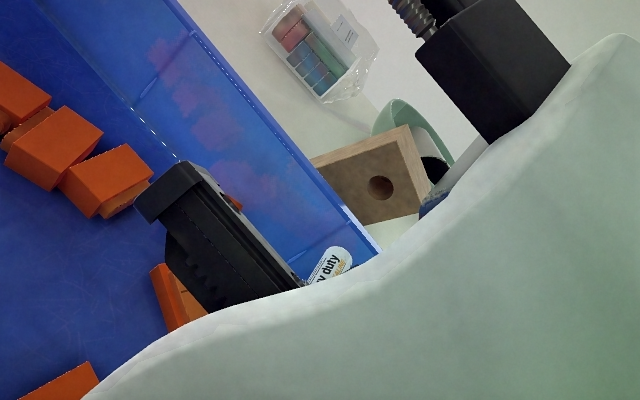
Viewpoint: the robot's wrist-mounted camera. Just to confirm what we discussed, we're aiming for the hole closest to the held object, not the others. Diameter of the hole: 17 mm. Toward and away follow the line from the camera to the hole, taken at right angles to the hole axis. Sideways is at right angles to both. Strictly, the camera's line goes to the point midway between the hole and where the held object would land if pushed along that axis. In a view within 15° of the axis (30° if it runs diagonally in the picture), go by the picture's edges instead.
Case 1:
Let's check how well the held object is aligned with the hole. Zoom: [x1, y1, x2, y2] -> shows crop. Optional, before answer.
[280, 160, 440, 320]
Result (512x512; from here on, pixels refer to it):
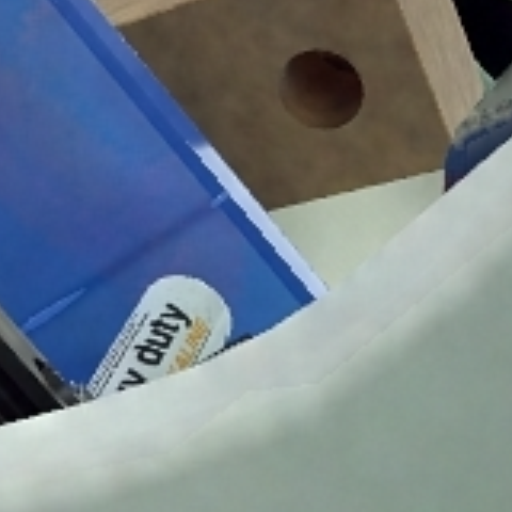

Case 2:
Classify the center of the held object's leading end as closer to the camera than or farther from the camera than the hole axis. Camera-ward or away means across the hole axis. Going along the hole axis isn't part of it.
farther

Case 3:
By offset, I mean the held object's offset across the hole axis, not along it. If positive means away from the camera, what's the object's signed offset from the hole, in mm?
+8.3 mm

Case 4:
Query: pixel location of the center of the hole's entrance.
(320, 90)

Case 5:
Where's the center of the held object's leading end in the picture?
(188, 312)

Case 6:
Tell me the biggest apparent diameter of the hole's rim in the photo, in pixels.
88

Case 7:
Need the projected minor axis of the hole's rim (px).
78

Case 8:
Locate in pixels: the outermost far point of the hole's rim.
(300, 123)

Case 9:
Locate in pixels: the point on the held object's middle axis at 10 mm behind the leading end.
(165, 352)

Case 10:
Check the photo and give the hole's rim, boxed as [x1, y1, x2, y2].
[278, 49, 363, 129]

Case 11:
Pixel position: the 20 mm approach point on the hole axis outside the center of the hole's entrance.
(295, 132)

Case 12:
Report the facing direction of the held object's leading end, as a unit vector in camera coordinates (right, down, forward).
[0.37, -0.47, 0.80]

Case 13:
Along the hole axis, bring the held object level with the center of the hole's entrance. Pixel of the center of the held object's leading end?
(300, 121)

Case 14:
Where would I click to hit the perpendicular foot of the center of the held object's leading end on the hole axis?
(212, 274)
